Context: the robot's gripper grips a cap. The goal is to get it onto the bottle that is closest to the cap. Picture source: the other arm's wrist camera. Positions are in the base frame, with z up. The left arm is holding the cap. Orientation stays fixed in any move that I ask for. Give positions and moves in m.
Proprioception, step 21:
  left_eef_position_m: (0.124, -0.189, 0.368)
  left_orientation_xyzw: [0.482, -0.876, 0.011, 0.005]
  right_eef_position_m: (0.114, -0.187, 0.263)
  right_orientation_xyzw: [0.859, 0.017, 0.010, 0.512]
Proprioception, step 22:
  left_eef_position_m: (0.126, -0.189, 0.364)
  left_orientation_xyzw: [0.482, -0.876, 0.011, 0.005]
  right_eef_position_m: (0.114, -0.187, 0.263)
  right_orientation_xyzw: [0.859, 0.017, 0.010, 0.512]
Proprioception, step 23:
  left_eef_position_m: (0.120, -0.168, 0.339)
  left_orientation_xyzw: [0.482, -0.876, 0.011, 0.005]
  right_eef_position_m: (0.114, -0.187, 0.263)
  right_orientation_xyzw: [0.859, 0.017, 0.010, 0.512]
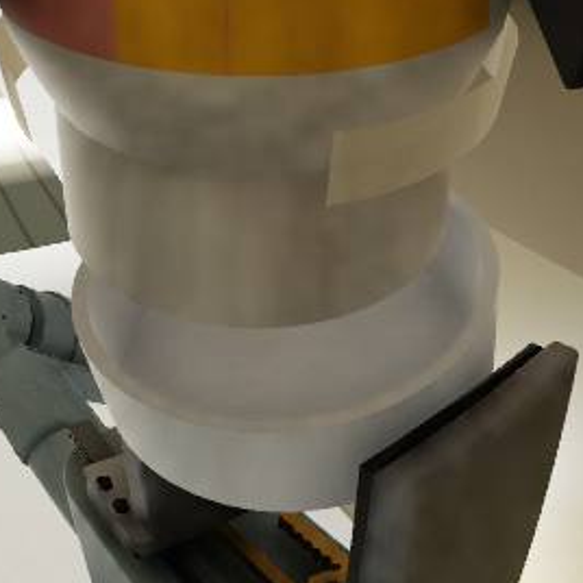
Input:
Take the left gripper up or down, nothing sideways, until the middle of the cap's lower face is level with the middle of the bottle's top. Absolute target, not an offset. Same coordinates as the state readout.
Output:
(0.120, -0.168, 0.332)
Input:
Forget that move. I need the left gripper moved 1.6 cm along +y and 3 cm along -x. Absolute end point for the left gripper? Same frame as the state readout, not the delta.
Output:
(0.090, -0.152, 0.339)
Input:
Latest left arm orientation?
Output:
[0.482, -0.876, 0.011, 0.005]
